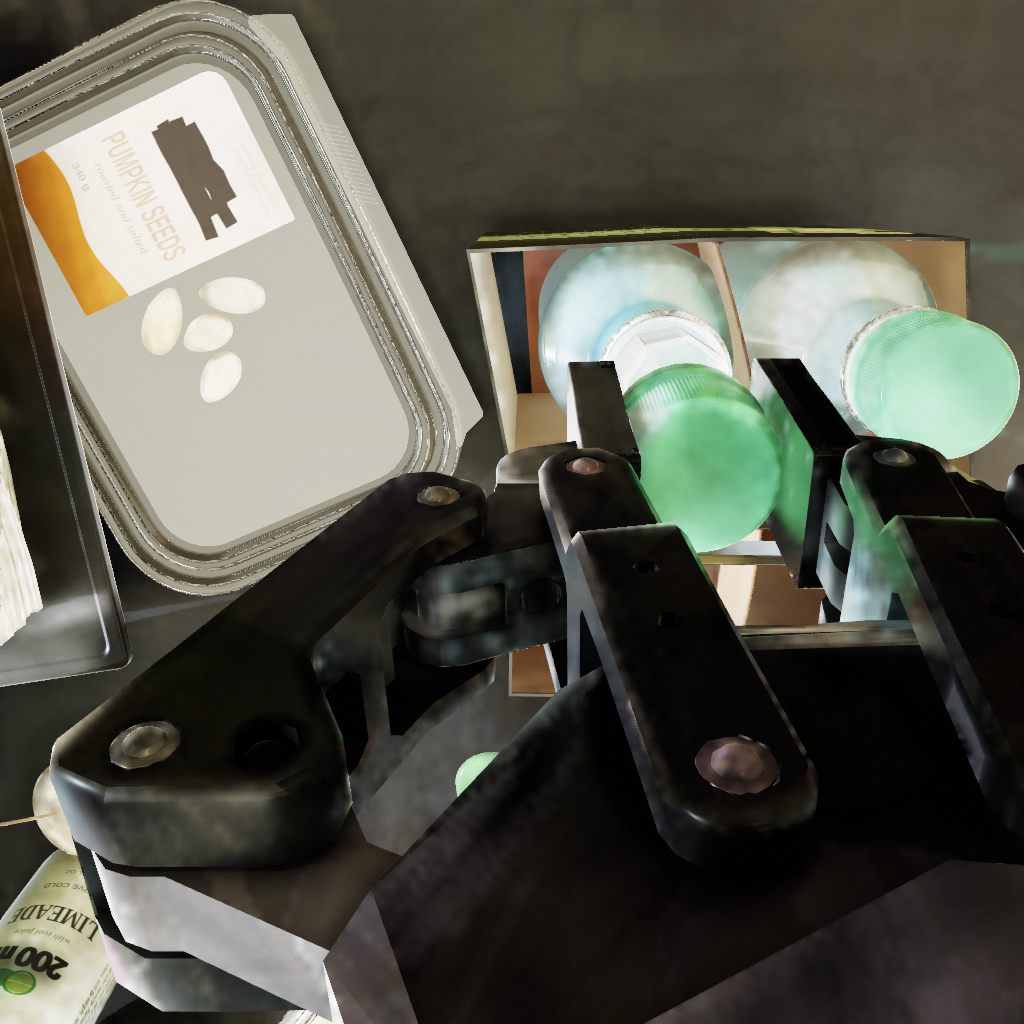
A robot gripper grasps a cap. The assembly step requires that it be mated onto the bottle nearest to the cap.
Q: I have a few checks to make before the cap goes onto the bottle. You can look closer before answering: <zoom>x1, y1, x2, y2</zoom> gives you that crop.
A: <zoom>520, 220, 850, 550</zoom>
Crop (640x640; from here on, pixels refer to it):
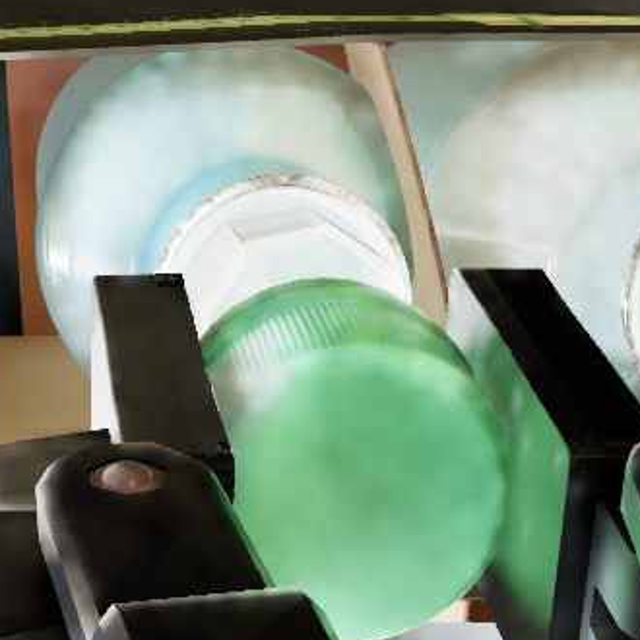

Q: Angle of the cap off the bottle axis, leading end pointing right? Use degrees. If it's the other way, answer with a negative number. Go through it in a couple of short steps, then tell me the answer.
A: Leading end at [313, 418]
10 mm back along its center line: [334, 461]
If it were straight, that would be at [331, 445]
The difference has a component of 3.7 px right
At about 12.53 px/mm, that's 3.7 / 12.53 = 0.3 mm
Its rear end leans asin(0.3 / 10) = 2° that way, so its leading end points left
Answer: -2

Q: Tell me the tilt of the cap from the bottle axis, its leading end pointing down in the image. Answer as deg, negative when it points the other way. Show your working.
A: Leading end at [313, 418]
10 mm back along its center line: [334, 461]
If it were straight, that would be at [331, 445]
The difference has a component of 16.5 px down in the image
At about 12.19 px/mm, that's 16.5 / 12.19 = 1.4 mm
Its rear end leans asin(1.4 / 10) = 8° that way, so its leading end points up in the image
Answer: -8

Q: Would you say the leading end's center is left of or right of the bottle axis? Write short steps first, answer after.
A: Leading end at [313, 418], bottle at [304, 336]
Gap along the axis ≈ 17.6 mm
Pushed straight on, it lands at [287, 377]
Its miss has a component of 15.1 px left
Scale that way ≈ 10.79 px/mm
Offset = 15.1 / 10.79 = 1.4 mm
Answer: left

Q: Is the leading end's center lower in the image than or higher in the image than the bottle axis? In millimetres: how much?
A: lower, 3.9 mm

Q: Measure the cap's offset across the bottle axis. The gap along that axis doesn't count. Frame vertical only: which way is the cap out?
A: Toward the bottom
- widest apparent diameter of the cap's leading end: 298 px
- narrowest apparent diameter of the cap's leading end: 268 px
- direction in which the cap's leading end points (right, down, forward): [-0.01, -0.42, 0.91]
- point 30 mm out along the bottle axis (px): [356, 404]
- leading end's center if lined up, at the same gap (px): [332, 373]
